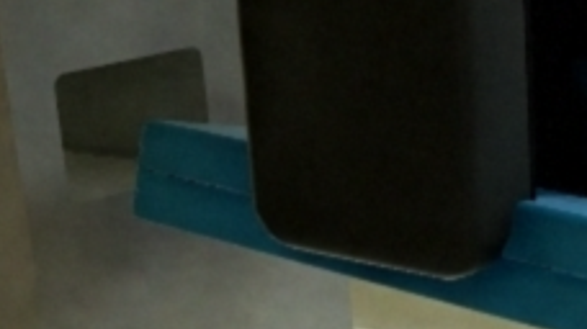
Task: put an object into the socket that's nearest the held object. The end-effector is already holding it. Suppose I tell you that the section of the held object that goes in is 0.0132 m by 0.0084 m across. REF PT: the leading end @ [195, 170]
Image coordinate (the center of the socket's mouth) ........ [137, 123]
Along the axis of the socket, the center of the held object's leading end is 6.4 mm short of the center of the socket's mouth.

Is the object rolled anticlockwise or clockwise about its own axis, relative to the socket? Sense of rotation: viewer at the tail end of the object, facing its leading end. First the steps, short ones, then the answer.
Across its leading end, its midline runs from [189, 219] to [201, 122]
Matched to the socket, that would run from [199, 217] to [191, 122]
So it's rolled about 14° clockwise
=> clockwise
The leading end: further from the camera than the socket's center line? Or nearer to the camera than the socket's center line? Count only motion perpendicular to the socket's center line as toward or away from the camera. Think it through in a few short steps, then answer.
Leading end at [195, 170], socket at [137, 123]
Gap along the axis ≈ 6.4 mm
Pushed straight in, it lands at [146, 164]
Its miss has a component of 13.4 px further from the camera
Scale that way ≈ 9.37 px/mm
Offset = 13.4 / 9.37 = 1.4 mm
=> further
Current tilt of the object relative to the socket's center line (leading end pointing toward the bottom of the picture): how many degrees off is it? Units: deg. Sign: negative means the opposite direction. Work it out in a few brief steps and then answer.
Leading end at [195, 170]
30 mm back along its center line: [465, 231]
If it were straight, that would be at [463, 204]
The difference has a component of 27.0 px toward the bottom of the picture
At about 13.65 px/mm, that's 27.0 / 13.65 = 2.0 mm
Its tail end leans asin(2.0 / 30) = 4° that way, so its leading end points toward the top of the picture
=> -4
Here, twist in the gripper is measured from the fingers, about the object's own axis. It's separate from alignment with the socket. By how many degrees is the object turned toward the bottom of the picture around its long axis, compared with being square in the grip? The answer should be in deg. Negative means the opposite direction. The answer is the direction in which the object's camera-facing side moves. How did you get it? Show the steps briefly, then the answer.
Across its leading end, its midline runs from [189, 219] to [201, 122]
Square in the fingers, that would run from [199, 217] to [191, 122]
So it's rolled about 14° toward the top of the picture
=> -14
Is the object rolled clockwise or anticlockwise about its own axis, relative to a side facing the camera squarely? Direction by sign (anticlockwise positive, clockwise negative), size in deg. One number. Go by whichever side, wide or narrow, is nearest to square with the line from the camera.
8
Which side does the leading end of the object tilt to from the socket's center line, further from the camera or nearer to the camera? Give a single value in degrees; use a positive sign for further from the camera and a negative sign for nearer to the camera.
-1
